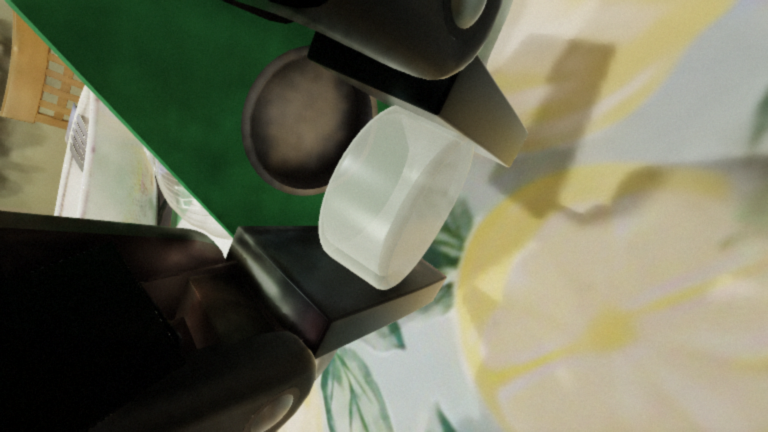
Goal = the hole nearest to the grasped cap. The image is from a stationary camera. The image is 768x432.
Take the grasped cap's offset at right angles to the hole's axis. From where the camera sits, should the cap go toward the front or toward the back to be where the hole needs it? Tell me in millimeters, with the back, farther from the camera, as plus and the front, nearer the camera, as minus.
+3.5 mm

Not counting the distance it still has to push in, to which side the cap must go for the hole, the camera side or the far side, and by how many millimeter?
To the far side, 3.5 mm.

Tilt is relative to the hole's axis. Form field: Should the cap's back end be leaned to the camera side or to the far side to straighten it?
The back end should be leaned 21.7° to the camera side.

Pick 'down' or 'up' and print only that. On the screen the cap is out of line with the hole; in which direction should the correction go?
up
